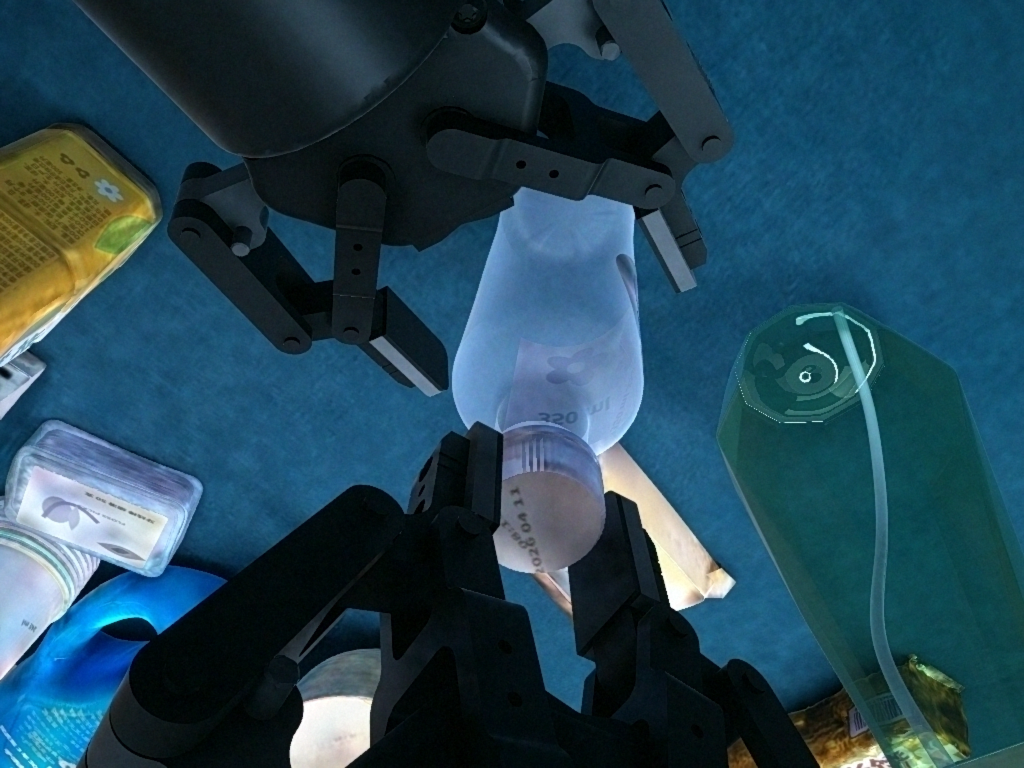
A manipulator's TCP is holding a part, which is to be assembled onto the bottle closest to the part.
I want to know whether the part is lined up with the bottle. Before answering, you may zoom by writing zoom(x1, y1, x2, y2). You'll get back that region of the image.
zoom(440, 390, 630, 580)
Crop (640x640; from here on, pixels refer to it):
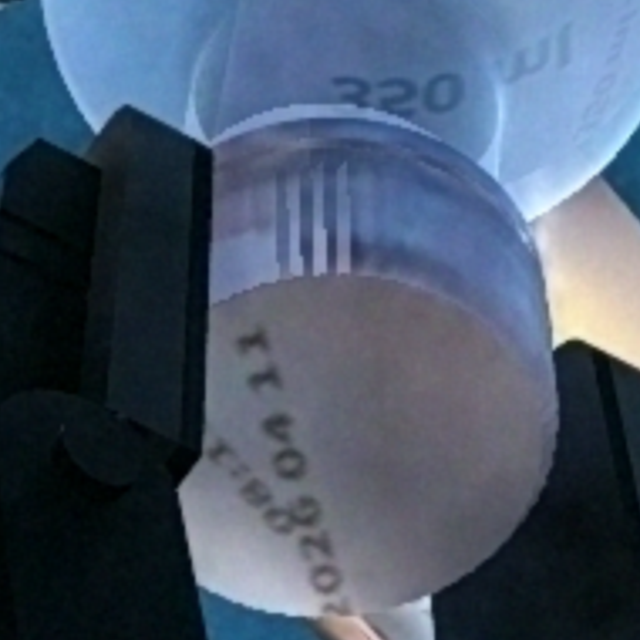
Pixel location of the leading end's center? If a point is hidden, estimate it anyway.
(325, 305)
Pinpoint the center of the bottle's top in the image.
(330, 236)
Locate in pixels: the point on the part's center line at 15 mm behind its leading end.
(335, 427)
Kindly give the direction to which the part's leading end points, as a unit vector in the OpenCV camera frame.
[-0.02, -0.46, 0.89]
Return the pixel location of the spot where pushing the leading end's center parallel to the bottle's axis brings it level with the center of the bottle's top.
(329, 256)
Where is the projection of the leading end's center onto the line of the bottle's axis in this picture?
(326, 284)
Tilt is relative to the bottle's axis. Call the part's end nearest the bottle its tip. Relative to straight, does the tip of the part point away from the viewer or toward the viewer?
away
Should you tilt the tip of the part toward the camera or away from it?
toward
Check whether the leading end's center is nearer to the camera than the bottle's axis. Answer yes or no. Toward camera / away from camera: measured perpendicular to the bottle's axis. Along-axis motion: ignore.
no
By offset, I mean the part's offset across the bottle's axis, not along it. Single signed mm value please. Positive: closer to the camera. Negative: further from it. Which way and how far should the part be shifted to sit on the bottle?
2.0
